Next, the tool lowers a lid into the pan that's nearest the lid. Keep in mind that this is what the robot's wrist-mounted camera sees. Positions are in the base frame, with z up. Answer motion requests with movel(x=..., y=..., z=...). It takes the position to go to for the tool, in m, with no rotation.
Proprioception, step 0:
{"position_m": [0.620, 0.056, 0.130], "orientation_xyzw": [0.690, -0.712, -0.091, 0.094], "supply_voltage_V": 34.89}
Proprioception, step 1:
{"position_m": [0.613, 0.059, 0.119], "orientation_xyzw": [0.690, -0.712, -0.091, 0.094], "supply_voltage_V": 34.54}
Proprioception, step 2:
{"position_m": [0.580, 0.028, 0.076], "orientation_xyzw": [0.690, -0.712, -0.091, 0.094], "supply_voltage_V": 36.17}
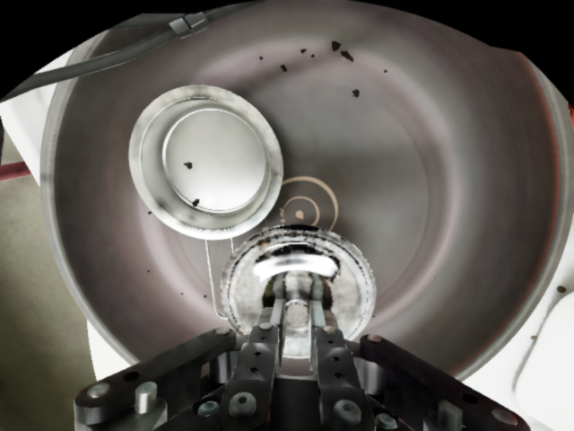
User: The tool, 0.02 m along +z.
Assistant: movel(x=0.580, y=0.028, z=0.096)

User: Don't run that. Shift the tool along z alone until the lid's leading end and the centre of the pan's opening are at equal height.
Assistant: movel(x=0.580, y=0.028, z=0.072)

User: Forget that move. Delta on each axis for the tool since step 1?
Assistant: [-0.033, -0.031, -0.043]
